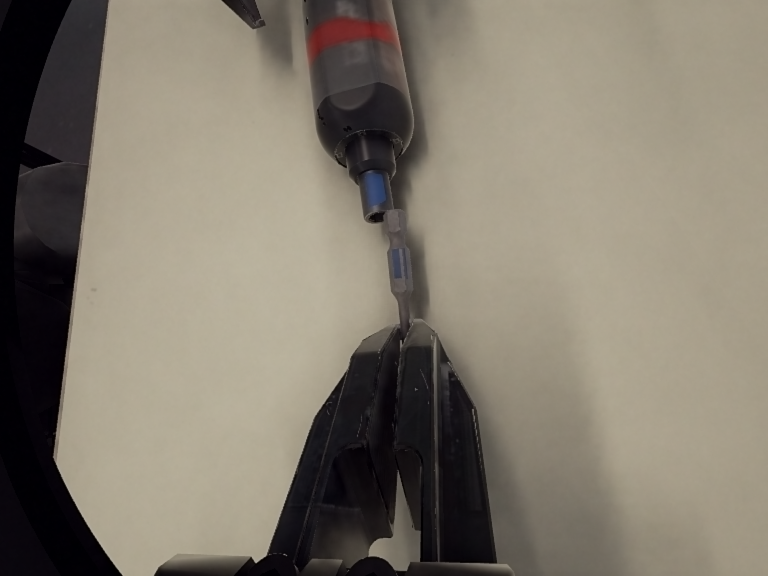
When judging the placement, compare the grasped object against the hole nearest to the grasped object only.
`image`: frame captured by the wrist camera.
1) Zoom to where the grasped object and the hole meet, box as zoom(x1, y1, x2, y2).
zoom(320, 170, 480, 330)
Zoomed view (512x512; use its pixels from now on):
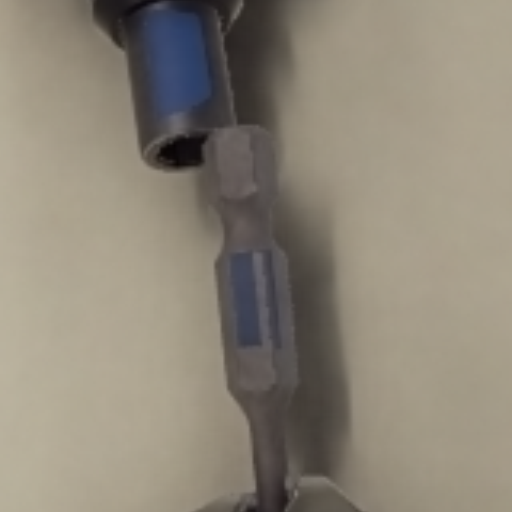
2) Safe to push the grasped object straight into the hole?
Not yet. Tilt the grasped object's rear end 3 degrees right and 11 degrees closer to the camera, pivoting on its leading end. Shift the grasped object 5 mm left and 5 mm farther from the camera. Then push it straight in.
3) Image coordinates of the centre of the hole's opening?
(190, 152)
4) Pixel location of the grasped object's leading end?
(236, 131)
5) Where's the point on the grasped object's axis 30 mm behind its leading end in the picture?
(267, 433)
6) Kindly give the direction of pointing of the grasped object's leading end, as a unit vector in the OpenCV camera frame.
[-0.10, -0.99, 0.02]
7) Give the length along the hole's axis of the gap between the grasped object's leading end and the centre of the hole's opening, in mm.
1 mm
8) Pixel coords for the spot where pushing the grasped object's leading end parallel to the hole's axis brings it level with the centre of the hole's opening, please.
(235, 123)
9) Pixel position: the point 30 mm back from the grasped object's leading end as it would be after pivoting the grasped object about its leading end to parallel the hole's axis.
(285, 427)
